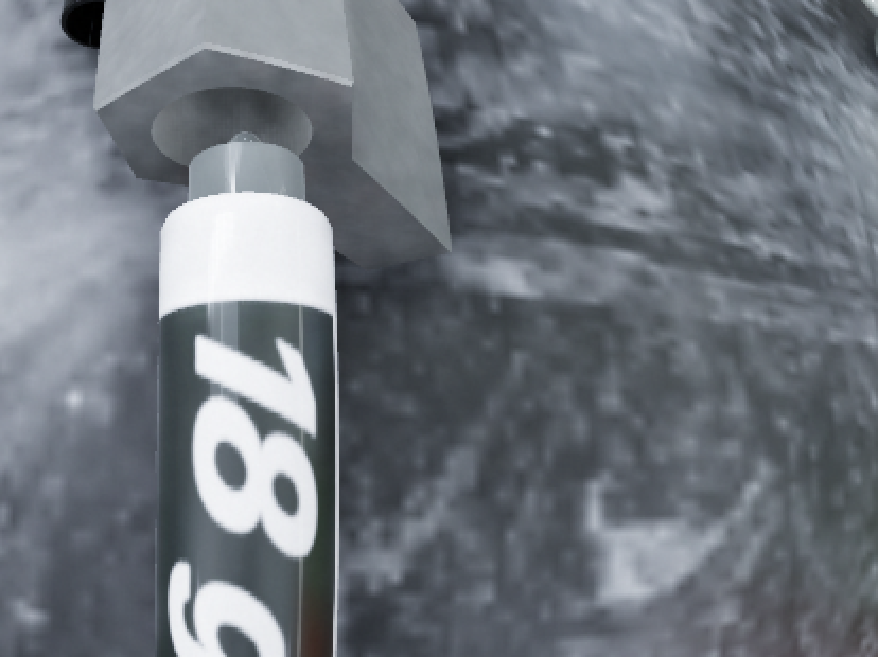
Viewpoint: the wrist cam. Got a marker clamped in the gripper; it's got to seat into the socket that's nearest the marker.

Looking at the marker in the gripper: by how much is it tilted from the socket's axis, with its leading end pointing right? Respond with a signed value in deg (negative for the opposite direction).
0

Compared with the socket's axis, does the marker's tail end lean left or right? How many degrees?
0°

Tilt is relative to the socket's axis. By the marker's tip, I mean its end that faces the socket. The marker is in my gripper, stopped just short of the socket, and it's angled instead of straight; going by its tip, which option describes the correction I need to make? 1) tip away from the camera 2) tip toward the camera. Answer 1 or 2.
1

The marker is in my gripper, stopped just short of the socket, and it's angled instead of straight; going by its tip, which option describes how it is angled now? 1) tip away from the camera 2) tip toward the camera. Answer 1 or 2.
2

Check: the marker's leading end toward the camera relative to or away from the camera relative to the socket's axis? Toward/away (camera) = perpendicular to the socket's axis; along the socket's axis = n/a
toward

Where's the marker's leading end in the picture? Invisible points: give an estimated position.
[245, 134]

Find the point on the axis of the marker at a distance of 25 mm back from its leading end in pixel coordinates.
[248, 356]

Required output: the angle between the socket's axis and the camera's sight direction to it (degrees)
56

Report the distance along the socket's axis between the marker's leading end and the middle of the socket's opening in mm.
3 mm

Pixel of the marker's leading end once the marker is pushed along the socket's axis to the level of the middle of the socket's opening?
[245, 115]
